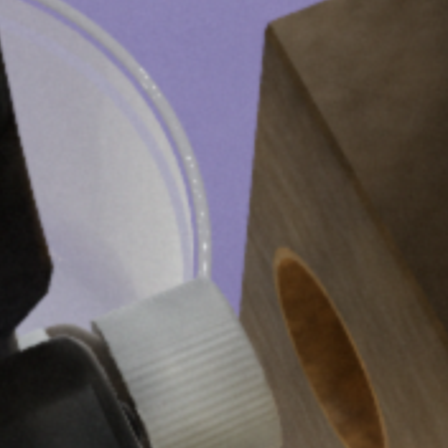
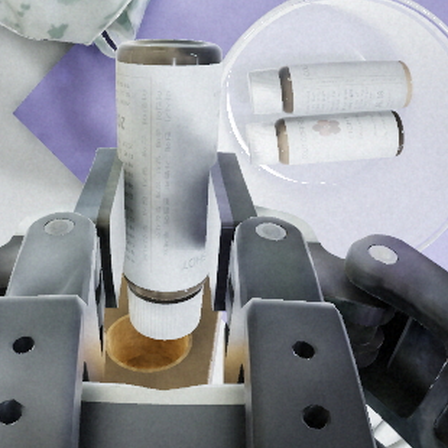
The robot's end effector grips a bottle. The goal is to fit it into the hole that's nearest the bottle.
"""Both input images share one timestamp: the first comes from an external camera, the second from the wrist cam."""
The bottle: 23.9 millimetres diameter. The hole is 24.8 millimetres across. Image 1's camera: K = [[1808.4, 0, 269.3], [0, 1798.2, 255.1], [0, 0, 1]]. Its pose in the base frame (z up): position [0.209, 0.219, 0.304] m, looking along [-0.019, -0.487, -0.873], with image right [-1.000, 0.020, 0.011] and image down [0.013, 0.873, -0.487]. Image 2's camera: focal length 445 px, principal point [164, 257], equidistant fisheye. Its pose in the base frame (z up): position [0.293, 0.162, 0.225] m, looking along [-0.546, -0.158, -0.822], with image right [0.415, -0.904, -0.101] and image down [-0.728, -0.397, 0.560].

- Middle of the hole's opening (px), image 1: [329, 362]
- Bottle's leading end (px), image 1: [243, 362]
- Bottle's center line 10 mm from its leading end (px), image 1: [159, 398]
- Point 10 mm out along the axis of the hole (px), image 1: [245, 400]
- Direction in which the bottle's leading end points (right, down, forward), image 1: [0.90, -0.38, 0.19]
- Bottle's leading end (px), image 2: [164, 317]
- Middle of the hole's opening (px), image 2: [148, 339]
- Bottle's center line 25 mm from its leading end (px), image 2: [165, 245]
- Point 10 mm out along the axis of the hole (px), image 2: [147, 315]
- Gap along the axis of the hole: 7.8 mm
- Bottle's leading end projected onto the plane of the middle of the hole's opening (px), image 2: [165, 335]
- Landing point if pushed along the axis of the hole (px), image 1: [307, 333]
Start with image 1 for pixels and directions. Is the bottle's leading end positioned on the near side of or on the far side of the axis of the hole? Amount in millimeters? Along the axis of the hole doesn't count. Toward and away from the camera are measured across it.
3.8 mm to the far side
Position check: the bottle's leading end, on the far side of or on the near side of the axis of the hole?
Far side
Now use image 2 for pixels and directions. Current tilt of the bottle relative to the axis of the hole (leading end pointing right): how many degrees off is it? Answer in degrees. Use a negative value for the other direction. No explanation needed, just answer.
-1
